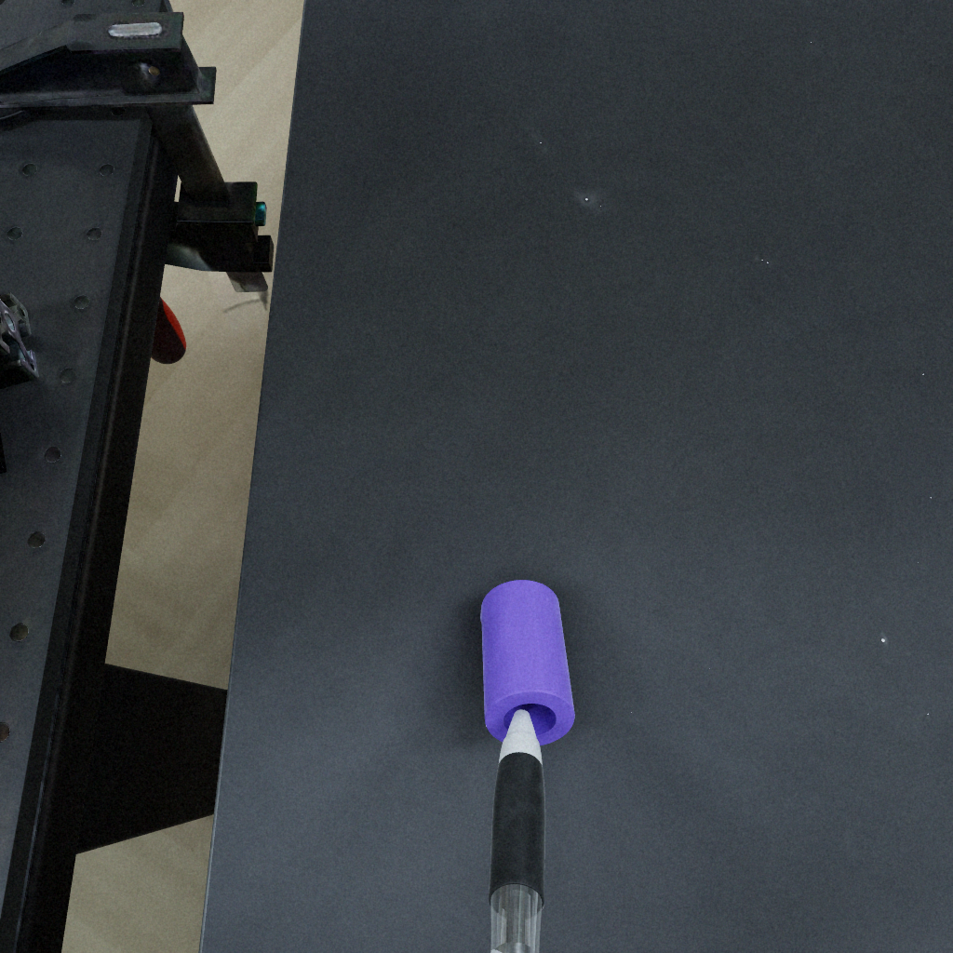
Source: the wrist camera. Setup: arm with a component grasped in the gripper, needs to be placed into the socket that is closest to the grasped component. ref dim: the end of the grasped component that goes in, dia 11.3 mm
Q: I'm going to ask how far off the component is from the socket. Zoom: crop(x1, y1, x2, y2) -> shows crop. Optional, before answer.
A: crop(390, 640, 600, 850)
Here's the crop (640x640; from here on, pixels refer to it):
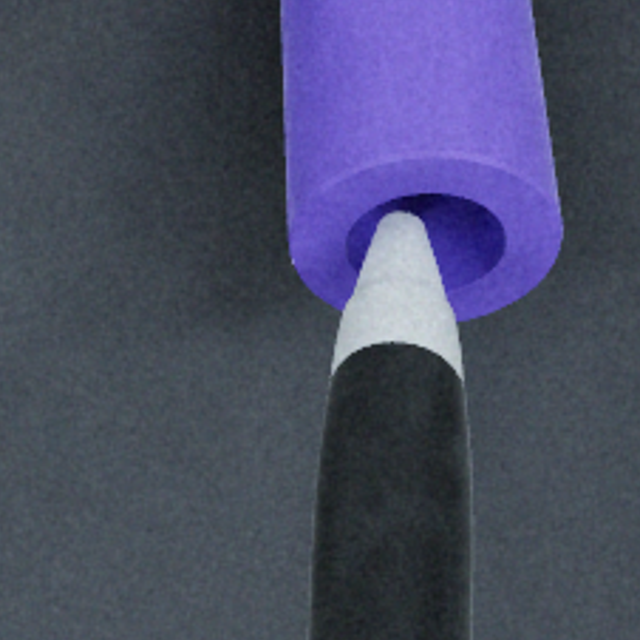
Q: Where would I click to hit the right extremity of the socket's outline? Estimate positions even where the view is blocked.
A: [506, 238]
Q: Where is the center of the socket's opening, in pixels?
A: [425, 244]
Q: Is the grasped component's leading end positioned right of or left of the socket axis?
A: left
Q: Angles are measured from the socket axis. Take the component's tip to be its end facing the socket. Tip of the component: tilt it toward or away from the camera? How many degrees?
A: Toward, 12°
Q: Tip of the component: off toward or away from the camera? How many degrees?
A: Away, 12°
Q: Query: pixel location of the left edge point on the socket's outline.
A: [345, 250]
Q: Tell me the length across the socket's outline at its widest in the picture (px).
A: 162
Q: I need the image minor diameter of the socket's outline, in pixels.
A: 100
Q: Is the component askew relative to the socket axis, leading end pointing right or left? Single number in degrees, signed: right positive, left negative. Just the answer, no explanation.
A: 4
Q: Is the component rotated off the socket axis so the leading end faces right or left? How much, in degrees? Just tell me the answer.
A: 4° right
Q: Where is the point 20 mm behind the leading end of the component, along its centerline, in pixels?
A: [396, 407]
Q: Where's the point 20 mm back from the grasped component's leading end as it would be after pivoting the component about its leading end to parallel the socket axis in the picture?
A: [418, 444]
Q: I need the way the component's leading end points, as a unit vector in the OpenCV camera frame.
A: [0.07, -0.41, 0.91]
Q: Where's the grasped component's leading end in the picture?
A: [401, 227]
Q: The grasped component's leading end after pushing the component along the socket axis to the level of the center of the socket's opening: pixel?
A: [400, 214]
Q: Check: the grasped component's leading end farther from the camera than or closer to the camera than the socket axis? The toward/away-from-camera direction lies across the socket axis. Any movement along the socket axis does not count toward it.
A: closer
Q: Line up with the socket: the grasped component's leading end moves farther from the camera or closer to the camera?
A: farther
